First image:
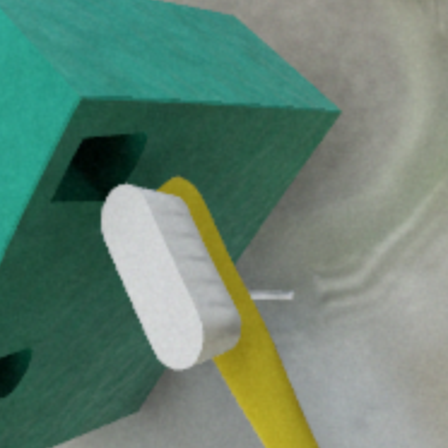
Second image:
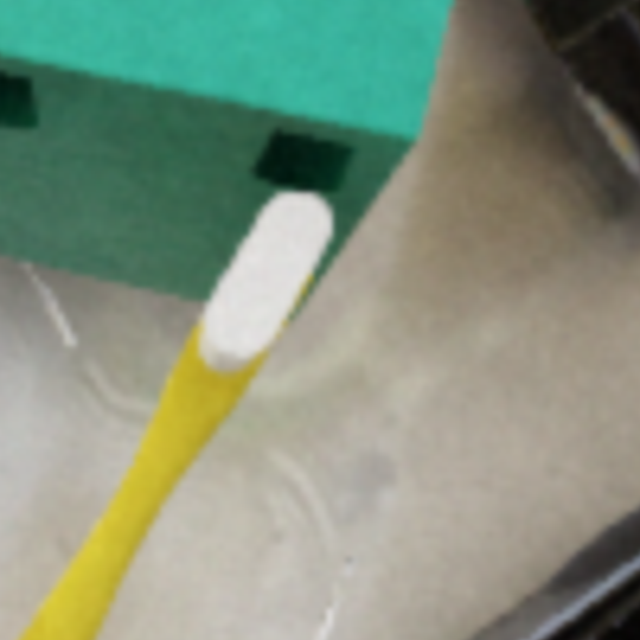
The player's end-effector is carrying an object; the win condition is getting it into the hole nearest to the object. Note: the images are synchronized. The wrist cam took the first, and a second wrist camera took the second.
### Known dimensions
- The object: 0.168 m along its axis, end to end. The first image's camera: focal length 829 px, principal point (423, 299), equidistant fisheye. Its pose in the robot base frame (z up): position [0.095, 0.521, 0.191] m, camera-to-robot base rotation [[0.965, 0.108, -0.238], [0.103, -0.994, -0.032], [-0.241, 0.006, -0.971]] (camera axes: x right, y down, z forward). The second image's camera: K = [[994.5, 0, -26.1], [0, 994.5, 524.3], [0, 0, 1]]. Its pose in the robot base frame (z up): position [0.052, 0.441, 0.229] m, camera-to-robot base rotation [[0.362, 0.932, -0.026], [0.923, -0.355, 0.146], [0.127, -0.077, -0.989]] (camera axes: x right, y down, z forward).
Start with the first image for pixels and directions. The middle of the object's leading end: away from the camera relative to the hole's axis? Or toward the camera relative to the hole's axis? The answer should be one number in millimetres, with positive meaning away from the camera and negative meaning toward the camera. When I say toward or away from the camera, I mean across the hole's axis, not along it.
0
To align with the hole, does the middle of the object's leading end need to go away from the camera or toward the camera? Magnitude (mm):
0 mm
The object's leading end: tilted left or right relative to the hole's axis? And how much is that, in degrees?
Right, 16.4 degrees
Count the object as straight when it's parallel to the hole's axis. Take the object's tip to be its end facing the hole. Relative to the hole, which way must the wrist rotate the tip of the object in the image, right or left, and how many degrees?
Left, 16.4 degrees
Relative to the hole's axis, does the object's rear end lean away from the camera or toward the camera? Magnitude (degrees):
Away, 2.4 degrees
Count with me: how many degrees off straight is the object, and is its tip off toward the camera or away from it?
2.4 degrees, toward the camera.
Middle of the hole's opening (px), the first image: (102, 168)
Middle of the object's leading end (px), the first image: (142, 187)
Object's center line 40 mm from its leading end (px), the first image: (253, 418)
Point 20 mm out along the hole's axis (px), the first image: (178, 252)
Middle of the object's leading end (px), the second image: (302, 216)
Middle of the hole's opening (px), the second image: (303, 164)
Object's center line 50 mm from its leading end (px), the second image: (151, 475)
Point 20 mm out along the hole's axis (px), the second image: (273, 282)
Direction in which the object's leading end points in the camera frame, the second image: [0.52, -0.84, 0.19]
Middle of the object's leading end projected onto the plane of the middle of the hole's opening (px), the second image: (313, 172)
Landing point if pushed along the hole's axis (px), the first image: (114, 158)
